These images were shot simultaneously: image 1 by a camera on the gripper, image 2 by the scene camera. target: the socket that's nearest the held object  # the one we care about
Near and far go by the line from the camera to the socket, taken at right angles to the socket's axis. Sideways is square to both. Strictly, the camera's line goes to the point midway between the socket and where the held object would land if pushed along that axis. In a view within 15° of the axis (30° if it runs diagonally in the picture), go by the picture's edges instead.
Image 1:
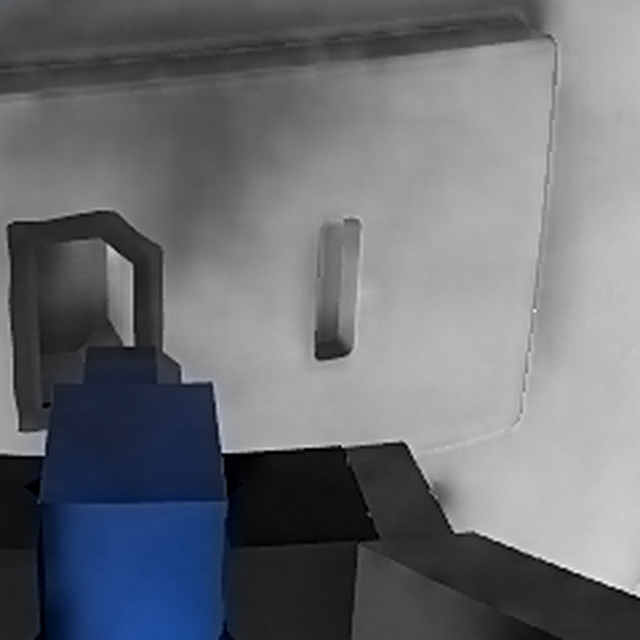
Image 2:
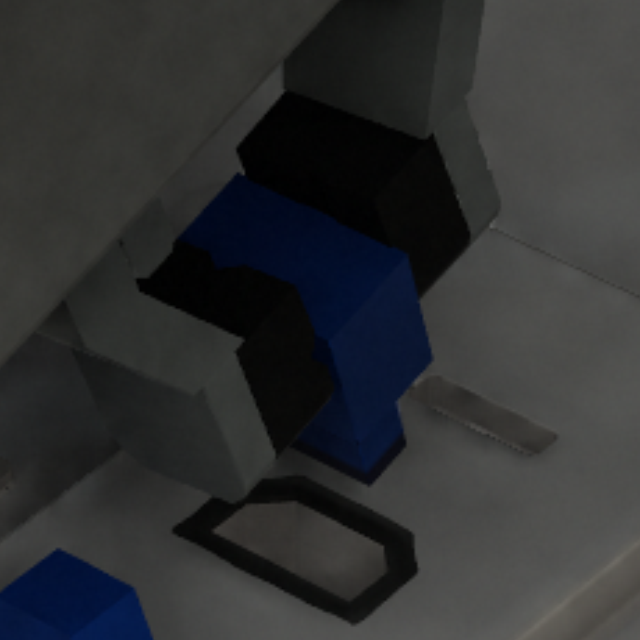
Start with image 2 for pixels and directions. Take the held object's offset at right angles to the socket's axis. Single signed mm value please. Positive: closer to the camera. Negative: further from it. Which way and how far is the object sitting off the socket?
1.4

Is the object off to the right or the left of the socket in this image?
The right

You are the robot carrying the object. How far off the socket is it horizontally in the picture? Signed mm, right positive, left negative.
+1.9 mm

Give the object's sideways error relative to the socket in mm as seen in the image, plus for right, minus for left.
+1.9 mm

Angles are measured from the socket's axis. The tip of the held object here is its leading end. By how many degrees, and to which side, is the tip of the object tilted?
10° to the right

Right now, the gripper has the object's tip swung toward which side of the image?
Right

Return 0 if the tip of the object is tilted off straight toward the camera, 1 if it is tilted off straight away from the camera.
1
